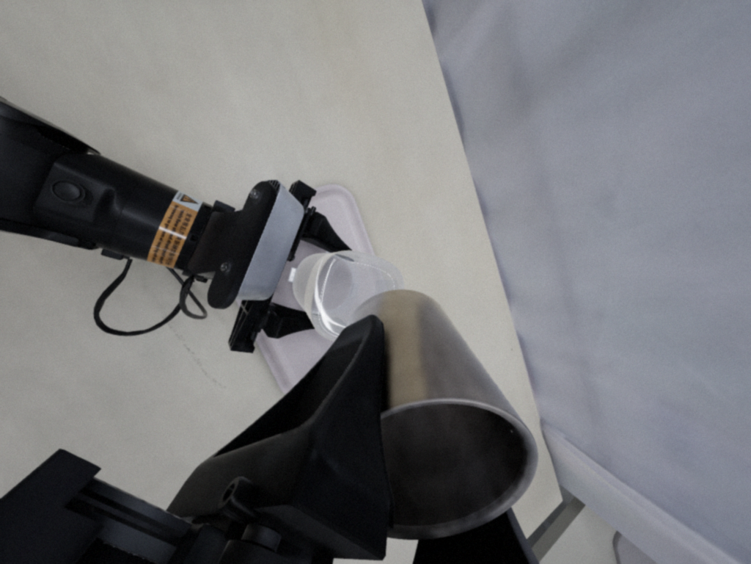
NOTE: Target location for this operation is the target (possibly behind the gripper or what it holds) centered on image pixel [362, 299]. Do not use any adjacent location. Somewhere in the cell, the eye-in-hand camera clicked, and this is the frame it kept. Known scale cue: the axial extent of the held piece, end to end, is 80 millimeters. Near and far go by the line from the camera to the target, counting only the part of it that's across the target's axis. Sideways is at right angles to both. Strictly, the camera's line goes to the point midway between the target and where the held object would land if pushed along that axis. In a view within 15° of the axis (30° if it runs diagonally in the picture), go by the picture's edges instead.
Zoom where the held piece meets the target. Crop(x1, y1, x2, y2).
crop(250, 170, 580, 500)
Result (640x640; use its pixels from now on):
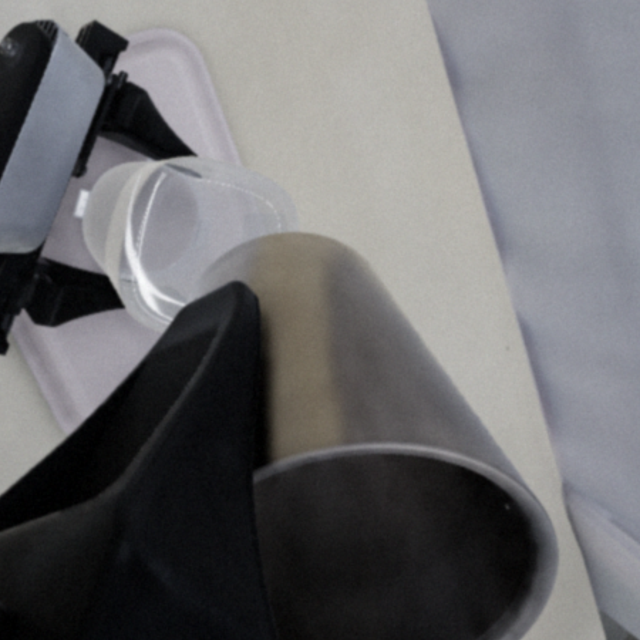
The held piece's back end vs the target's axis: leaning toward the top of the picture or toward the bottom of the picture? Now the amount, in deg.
down, 23 deg
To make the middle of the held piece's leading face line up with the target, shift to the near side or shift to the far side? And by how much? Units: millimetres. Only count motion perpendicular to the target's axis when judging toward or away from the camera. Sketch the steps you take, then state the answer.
Leading end at x=287, y=328, target at x=217, y=252
Gap along the axis ≈ 20.0 mm
Pushed straight on, it lands at x=263, y=313
Its miss has a component of 70.5 px to the far side
Scale that way ≈ 2.53 px/mm
Offset = 70.5 / 2.53 = 27.9 mm
Answer: near side, 27.9 mm
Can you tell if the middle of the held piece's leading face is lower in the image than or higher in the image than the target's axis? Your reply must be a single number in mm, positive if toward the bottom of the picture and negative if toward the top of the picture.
10.9
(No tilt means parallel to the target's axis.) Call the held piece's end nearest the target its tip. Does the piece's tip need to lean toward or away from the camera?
It needs to lean toward the camera.
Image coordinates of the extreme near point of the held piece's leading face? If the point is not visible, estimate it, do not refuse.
x=200, y=275
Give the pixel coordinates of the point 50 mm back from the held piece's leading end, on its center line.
x=318, y=455
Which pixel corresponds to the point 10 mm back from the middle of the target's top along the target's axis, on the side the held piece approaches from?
x=226, y=256
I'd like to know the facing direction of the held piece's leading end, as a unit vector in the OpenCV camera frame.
[-0.05, -0.35, 0.93]
